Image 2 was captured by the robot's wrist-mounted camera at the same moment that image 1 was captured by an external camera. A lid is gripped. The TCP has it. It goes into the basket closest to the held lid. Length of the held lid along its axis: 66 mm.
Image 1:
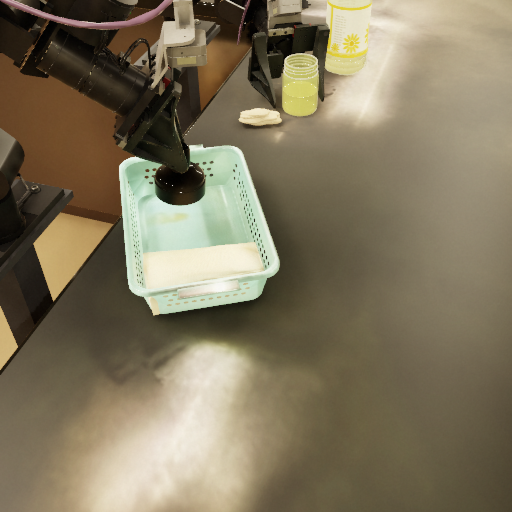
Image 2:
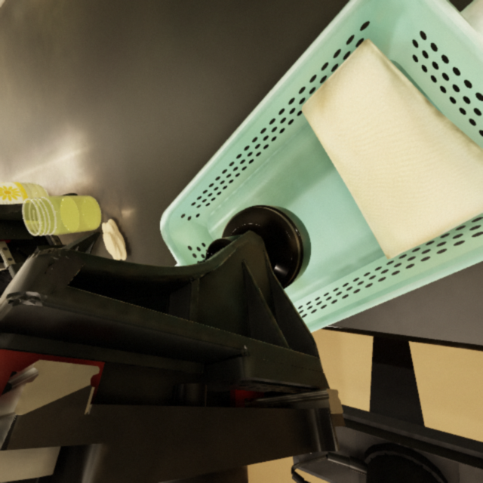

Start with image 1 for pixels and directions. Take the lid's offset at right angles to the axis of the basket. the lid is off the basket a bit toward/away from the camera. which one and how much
away, 25.9 mm
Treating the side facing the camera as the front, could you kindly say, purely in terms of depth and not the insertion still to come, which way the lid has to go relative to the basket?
Toward the front
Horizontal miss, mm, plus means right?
-12.4 mm
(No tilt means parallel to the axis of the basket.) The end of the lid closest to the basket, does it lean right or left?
It leans left.
